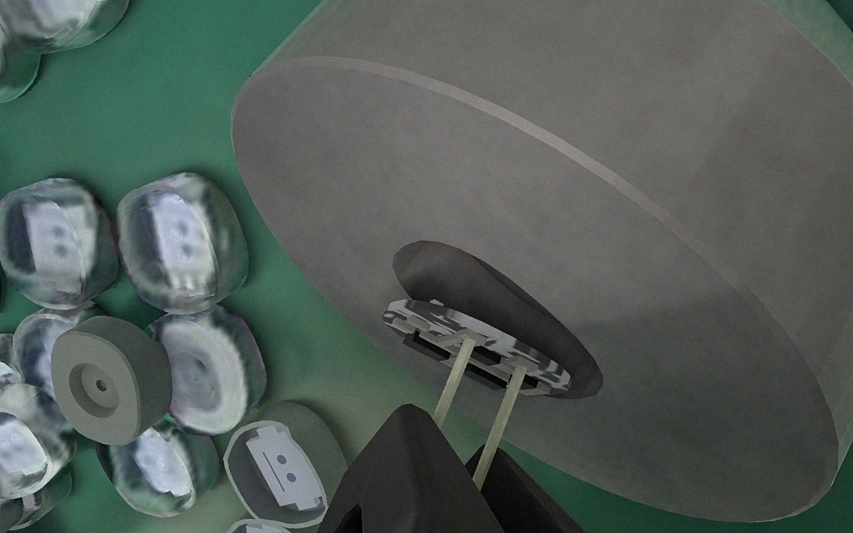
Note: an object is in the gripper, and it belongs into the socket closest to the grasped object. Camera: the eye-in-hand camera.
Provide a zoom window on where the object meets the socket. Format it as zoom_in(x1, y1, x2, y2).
zoom_in(340, 100, 730, 490)
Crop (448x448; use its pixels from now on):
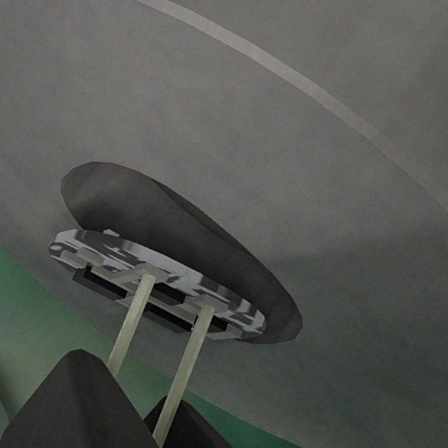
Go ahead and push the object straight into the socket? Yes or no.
No. Swing the object's rear end 12° to the left and 5° nearer to the camera, pivoting on its leading end. Then push it straight in.
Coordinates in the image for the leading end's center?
(161, 272)
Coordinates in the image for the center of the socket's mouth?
(176, 257)
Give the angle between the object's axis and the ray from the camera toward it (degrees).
75°
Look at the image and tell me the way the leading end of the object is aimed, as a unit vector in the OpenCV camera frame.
[0.38, -0.87, 0.31]
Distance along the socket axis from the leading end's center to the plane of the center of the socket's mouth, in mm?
1.8 mm
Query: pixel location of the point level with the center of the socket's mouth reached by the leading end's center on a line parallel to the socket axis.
(169, 260)
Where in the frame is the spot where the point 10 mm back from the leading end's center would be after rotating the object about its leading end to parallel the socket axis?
(112, 341)
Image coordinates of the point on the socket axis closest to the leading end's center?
(167, 270)
